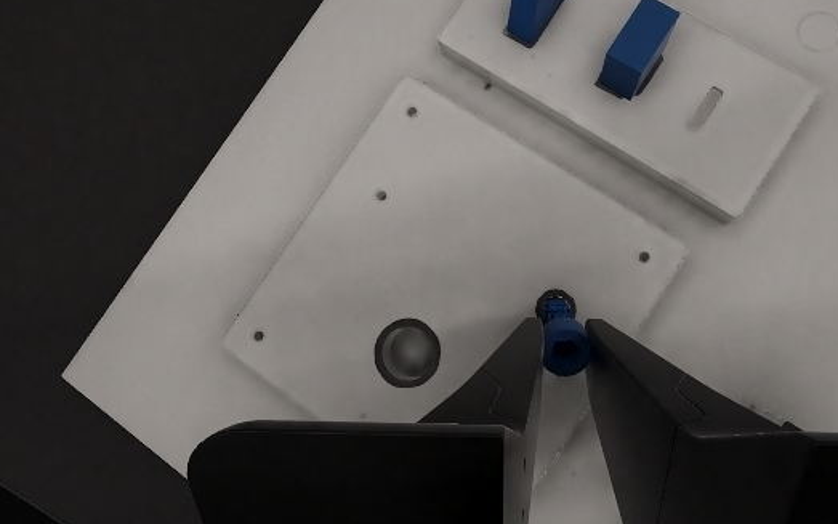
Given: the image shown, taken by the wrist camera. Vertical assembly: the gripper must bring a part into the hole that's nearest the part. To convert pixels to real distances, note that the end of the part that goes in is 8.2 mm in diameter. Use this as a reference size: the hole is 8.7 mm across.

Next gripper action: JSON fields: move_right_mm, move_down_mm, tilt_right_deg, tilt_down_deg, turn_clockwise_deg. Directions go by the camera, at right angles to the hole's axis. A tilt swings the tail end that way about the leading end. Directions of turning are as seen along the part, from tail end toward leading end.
{"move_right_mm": 0.0, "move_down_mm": -0.4, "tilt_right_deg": -3, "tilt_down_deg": -21, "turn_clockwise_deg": 0}
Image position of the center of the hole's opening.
(555, 309)
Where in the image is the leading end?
(556, 310)
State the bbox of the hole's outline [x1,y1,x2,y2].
[541, 295, 569, 323]
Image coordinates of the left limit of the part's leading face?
(542, 311)
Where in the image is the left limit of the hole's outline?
(541, 309)
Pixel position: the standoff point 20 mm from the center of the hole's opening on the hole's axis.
(557, 309)
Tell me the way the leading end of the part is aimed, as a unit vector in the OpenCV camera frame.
[0.02, -0.27, 0.96]
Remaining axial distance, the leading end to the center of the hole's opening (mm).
Can't tell exactly when looking along the axis: probably 0 to 7 mm. A look from the side would help.
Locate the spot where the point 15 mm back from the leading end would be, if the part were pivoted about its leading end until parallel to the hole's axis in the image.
(557, 310)
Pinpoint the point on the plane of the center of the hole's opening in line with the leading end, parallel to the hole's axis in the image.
(555, 310)
